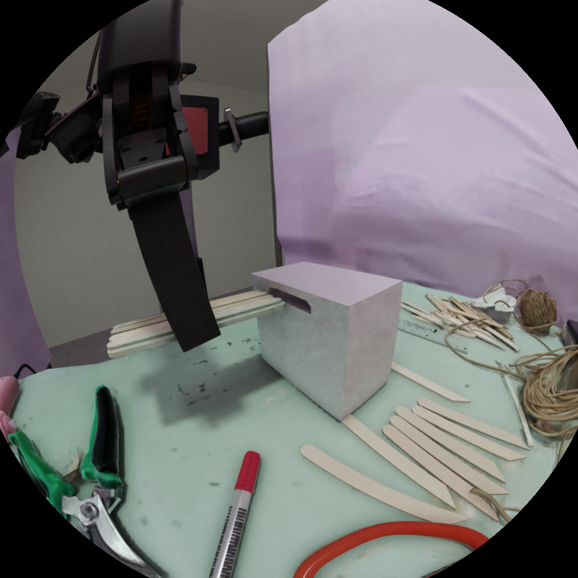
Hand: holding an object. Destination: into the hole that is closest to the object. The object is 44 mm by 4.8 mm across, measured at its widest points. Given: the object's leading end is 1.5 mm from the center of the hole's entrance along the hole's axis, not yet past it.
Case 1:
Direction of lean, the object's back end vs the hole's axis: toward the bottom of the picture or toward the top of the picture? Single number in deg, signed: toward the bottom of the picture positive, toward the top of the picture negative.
-1
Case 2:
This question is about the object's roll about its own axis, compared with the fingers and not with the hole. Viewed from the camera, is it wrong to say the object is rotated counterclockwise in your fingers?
No
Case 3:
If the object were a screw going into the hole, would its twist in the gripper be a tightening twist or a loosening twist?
It would be a loosening twist of 3 degrees.
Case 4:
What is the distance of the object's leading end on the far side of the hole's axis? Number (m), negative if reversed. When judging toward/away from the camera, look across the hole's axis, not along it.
+0.0184
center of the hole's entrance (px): (287, 298)
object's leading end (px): (271, 296)
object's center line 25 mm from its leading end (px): (239, 305)
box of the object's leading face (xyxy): [258, 289, 286, 305]
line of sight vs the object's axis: 62°
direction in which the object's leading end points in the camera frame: [0.81, -0.21, 0.55]
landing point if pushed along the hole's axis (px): (272, 296)
